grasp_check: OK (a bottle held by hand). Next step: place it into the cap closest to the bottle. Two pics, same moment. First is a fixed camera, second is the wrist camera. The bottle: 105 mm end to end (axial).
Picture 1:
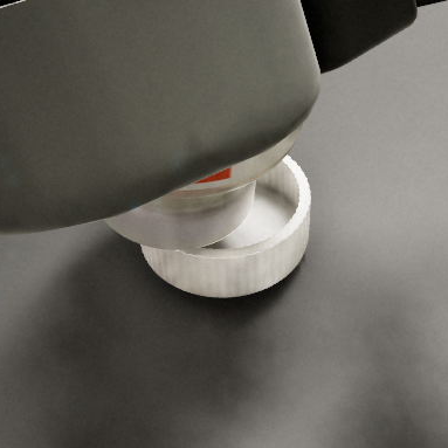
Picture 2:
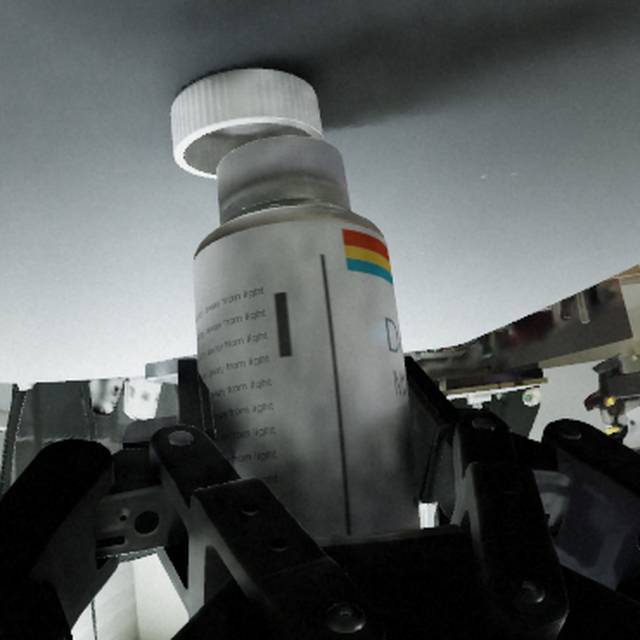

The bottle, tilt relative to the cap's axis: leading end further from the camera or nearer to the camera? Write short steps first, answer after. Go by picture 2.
If it were straight, the bottle would be seen about 68° from end-on
It's seen about 61° from end-on
Its tail end leans 68 - 61 = 7° nearer to the camera, so its leading end points further from the camera
Final answer: Further
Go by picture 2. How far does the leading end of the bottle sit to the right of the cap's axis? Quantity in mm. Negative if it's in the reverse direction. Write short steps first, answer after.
Leading end at (279, 169), cap at (249, 151)
Gap along the axis ≈ 3.2 mm
Pushed straight in, it lands at (278, 159)
Its miss has a component of 28.4 px to the right
Scale that way ≈ 3.72 px/mm
Offset = 28.4 / 3.72 = 7.6 mm
Final answer: 7.6
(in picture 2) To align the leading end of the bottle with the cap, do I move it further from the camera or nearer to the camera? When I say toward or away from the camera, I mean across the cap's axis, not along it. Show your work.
Picture 2: leading end at (279, 169), cap at (249, 151)
Picture 1: leading end at (174, 187), cap at (222, 191)
Let g be the gap along the axis, d the offset away from picture 2's camera, and s the offset to the right in picture 2
s ≈ 7.6 mm
In picture 2 it looks 5.7 mm out along the axis: 0.92 g + 0.4 d - 0.01 s = 5.7
In picture 1 it looks -10.4 mm across the axis (right is positive): -0.76 d - 0.65 s = -10.4
Solving: g = 3.2 mm, d = 7.2 mm
Final answer: Nearer
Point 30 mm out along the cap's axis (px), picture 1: (215, 80)
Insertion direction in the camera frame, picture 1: [-0.08, 0.64, 0.77]
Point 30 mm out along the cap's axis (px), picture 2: (260, 261)
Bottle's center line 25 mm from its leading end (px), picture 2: (289, 254)
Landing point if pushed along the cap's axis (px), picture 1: (176, 197)
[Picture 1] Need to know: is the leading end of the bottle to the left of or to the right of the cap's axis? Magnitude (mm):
10.4 mm left
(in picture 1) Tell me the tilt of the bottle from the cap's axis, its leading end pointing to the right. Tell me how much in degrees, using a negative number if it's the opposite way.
-5
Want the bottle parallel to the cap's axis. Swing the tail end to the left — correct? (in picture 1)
Yes
